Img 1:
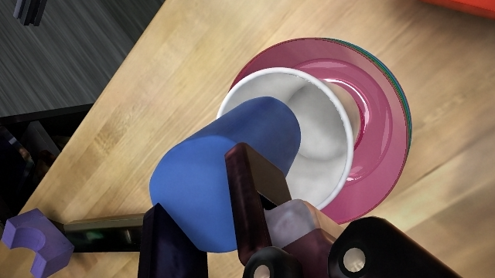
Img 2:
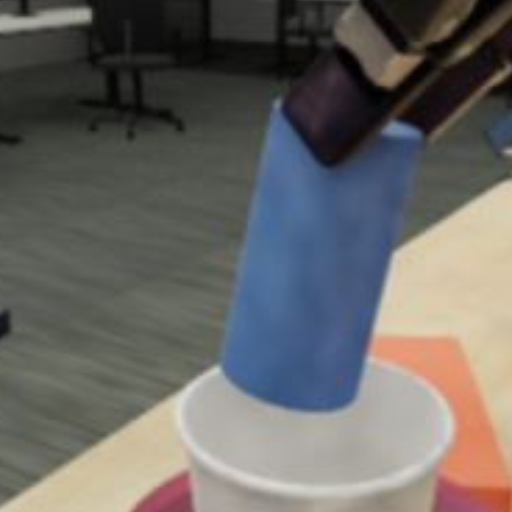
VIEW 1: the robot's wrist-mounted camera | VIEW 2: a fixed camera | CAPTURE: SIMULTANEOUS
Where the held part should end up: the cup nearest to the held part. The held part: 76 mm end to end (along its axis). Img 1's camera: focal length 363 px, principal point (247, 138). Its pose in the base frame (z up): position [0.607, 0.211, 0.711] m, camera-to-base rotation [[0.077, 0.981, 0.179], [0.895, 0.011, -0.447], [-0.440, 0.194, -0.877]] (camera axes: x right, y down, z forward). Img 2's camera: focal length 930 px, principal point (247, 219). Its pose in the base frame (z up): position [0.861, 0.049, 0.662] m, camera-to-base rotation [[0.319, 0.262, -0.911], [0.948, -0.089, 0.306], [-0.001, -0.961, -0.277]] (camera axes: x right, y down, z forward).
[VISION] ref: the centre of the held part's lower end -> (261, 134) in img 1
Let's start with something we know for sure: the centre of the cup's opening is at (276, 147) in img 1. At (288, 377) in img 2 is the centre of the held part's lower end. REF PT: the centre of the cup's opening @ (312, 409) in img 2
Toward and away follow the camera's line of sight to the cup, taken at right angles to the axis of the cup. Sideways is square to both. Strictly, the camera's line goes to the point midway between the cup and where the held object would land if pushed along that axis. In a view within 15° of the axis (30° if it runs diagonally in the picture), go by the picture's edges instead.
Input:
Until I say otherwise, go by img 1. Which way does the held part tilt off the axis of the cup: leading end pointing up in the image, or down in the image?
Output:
Up
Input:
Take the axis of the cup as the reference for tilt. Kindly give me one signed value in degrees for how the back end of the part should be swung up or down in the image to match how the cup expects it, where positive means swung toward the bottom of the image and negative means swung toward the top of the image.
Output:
-8°
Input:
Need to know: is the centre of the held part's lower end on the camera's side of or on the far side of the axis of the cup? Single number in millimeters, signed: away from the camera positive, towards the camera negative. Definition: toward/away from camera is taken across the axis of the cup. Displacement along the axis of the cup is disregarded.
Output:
0.6
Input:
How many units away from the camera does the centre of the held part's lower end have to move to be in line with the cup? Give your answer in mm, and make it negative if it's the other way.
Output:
-0.6
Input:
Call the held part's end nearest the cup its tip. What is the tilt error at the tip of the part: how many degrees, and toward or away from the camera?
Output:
9° away from the camera
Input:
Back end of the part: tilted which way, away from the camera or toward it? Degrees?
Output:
Toward the camera, 9°
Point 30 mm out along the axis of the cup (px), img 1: (251, 161)
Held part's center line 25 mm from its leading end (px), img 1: (250, 148)
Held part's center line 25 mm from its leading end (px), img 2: (308, 295)
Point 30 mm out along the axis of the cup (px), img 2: (314, 308)
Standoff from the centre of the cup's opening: 6.8 mm
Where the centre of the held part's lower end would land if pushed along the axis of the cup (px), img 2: (287, 399)
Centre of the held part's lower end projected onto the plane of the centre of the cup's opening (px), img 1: (267, 132)
